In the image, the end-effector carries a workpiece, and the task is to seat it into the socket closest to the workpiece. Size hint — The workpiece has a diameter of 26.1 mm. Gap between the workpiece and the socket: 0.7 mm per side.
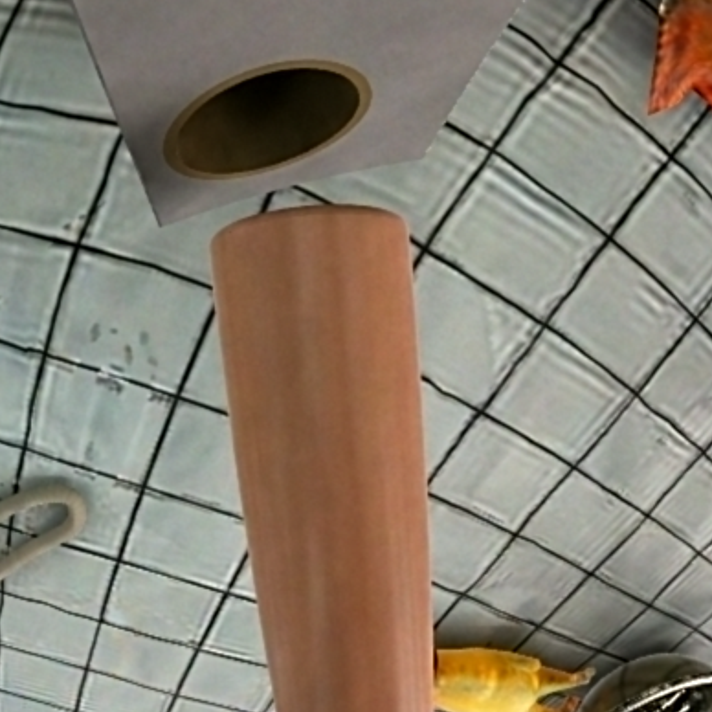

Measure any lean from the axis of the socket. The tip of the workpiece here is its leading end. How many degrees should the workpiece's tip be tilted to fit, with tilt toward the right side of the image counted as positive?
-14°
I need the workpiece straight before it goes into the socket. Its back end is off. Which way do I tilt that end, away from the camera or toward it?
Toward the camera.
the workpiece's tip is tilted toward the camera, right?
yes
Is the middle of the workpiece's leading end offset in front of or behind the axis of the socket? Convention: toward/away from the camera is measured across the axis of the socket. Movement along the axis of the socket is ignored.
In front
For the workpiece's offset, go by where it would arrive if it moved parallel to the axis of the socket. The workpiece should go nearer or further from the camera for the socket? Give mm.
Further, 3.8 mm.
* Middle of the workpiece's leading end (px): (307, 226)
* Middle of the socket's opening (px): (268, 125)
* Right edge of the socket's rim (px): (359, 96)
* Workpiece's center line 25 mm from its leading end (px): (325, 404)
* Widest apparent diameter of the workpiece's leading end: 200 px
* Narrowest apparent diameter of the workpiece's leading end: 43 px
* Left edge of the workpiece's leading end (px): (210, 241)
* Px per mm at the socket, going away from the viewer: 3.2
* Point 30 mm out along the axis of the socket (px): (337, 294)
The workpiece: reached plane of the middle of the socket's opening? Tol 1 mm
No
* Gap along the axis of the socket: 20.2 mm
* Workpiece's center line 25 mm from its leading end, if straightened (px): (370, 395)
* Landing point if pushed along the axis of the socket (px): (260, 114)
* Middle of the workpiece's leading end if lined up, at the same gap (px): (313, 234)
